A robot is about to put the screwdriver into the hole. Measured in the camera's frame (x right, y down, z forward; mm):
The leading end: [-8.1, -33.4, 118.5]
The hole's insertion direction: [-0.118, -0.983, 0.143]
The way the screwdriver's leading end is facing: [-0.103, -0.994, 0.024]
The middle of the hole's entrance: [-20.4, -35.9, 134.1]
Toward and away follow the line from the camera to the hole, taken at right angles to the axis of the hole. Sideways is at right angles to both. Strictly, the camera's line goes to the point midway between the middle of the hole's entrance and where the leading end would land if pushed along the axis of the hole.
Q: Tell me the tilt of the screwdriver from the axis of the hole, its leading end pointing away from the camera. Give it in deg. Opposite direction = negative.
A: -7
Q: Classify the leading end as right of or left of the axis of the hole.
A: Right
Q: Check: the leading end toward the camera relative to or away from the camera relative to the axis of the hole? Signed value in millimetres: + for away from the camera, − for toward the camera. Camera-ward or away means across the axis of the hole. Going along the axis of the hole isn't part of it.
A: -15.9
